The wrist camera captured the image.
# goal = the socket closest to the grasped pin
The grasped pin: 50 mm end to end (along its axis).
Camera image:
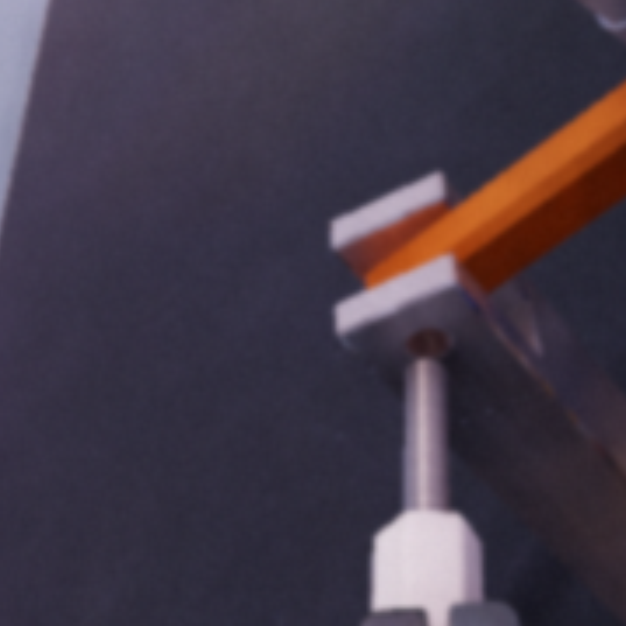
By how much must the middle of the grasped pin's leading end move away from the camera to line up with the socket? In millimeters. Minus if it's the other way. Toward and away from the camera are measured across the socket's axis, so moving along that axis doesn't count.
-4
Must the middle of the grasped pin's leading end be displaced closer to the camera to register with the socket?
yes
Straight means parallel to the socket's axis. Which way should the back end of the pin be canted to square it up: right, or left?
It should be canted right.
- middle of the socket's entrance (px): (428, 344)
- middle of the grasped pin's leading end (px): (425, 367)
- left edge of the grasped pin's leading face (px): (405, 369)
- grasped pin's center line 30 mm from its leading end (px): (427, 550)
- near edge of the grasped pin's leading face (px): (424, 354)
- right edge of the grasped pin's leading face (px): (446, 366)
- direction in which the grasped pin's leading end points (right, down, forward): [-0.03, -0.58, 0.81]
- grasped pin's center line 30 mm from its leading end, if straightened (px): (444, 554)
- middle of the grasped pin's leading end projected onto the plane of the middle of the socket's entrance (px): (425, 360)
